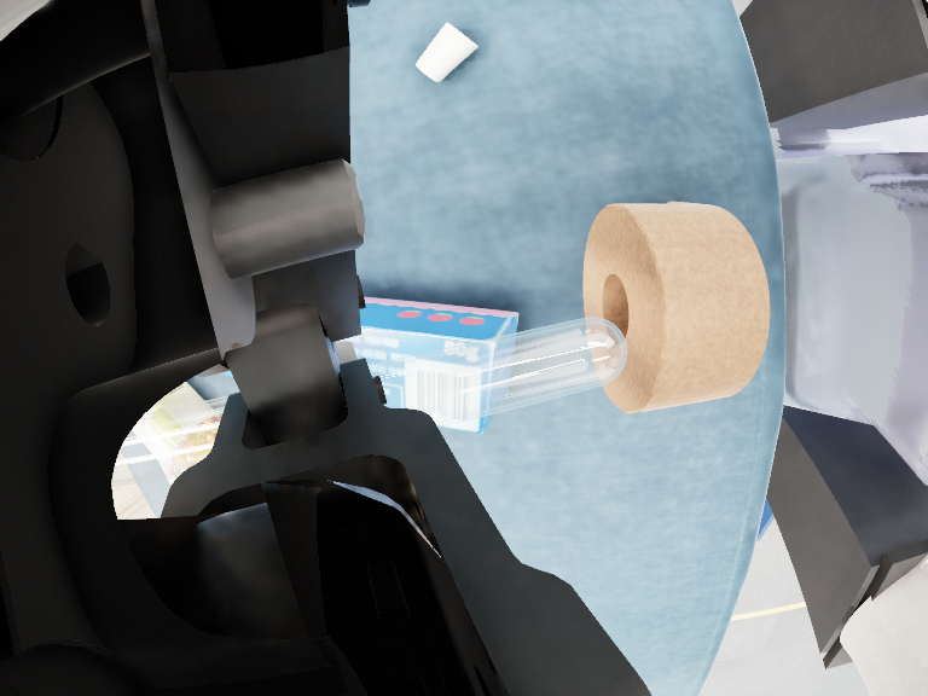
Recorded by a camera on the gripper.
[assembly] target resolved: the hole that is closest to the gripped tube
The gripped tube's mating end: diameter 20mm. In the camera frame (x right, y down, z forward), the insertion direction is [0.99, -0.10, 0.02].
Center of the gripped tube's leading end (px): (622, 344)
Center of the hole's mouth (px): (614, 309)
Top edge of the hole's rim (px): (610, 274)
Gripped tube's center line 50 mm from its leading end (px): (456, 384)
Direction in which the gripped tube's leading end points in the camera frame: [0.97, -0.21, 0.13]
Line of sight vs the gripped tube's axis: 62°
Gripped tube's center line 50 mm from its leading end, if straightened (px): (451, 362)
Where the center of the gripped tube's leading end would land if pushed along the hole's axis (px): (625, 344)

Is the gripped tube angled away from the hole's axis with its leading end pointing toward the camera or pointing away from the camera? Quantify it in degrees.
Away, 7°

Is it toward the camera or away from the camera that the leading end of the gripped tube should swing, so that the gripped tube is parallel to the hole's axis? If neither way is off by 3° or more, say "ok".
Toward

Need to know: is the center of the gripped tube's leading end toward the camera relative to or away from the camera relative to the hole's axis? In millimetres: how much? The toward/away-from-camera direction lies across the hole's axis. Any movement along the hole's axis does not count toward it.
Toward, 6.2 mm

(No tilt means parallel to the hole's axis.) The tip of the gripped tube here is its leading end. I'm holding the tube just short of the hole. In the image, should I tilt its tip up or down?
Down

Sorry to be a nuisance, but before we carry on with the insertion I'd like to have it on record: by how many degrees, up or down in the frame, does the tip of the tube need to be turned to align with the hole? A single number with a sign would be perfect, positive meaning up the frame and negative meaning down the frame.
-7°

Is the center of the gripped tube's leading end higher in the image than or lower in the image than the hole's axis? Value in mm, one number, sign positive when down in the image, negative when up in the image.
10.8
